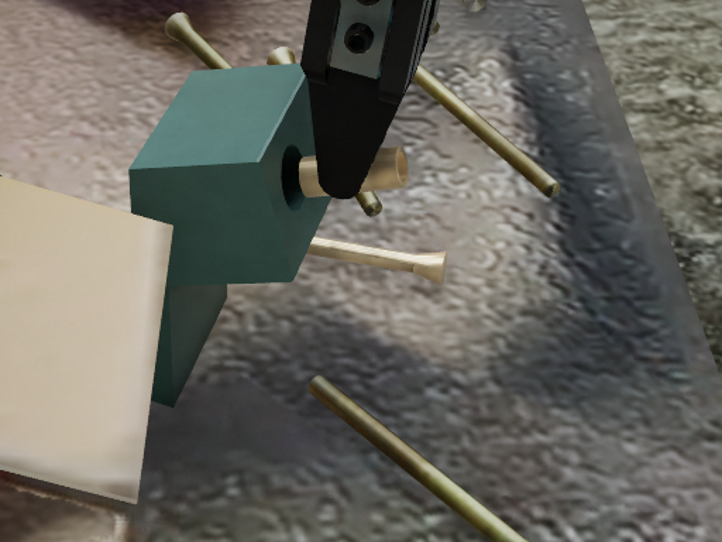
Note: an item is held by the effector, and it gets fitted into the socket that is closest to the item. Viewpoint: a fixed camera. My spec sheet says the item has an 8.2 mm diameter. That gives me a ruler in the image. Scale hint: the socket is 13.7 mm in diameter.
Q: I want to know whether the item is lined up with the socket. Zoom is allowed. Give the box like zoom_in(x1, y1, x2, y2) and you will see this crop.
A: zoom_in(260, 100, 440, 280)
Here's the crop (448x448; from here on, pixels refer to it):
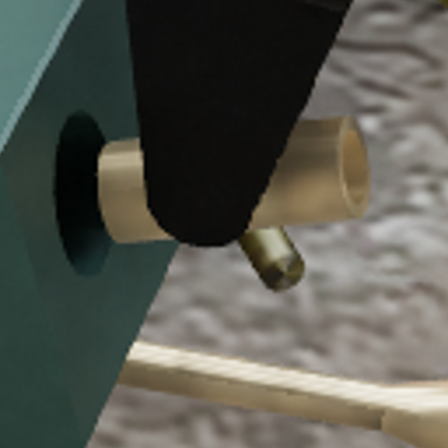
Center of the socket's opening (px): (84, 194)
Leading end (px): (116, 192)
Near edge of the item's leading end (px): (97, 193)
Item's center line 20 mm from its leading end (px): (345, 168)
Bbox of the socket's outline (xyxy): [54, 110, 114, 277]
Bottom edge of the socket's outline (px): (89, 279)
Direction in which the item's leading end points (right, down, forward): [-0.94, 0.08, 0.33]
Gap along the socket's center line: 3 mm
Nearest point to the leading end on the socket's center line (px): (115, 192)
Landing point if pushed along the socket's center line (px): (85, 194)
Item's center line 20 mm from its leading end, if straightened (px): (347, 180)
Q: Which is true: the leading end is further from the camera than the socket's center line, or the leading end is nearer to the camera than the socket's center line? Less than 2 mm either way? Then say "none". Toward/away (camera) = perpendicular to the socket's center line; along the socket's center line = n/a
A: none
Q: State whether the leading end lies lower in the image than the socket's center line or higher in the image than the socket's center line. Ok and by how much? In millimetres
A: 0 mm
